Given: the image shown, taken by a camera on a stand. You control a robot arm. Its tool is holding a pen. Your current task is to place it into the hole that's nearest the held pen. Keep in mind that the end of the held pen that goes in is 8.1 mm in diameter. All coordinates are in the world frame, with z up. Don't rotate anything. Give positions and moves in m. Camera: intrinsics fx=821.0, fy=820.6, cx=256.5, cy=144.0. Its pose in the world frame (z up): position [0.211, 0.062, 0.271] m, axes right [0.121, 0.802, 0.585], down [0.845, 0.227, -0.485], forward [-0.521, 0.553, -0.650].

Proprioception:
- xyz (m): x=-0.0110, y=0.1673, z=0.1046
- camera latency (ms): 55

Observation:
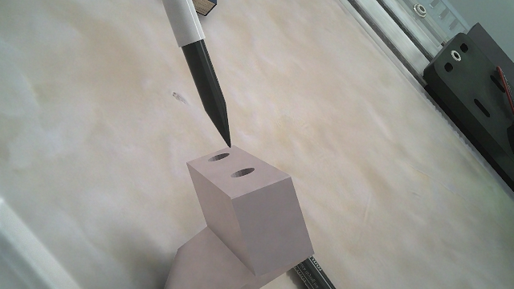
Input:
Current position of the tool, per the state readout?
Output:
x=-0.0110, y=0.1673, z=0.1046
